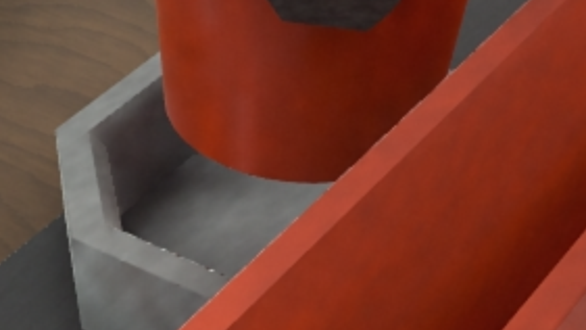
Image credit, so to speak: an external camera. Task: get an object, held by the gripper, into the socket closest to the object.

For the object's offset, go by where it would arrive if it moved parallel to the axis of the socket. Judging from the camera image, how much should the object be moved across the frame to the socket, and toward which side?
1.7 mm toward the left

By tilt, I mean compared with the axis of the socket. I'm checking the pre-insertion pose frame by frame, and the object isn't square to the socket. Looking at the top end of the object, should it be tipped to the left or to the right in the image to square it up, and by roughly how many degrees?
To the left, about 4°

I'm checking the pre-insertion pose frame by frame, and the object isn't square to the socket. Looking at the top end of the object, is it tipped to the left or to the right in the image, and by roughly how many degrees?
To the right, about 4°
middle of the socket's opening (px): (285, 151)
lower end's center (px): (299, 104)
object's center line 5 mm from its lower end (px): (302, 69)
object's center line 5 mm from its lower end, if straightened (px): (299, 69)
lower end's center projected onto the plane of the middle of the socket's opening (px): (299, 149)
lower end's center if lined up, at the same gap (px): (284, 106)
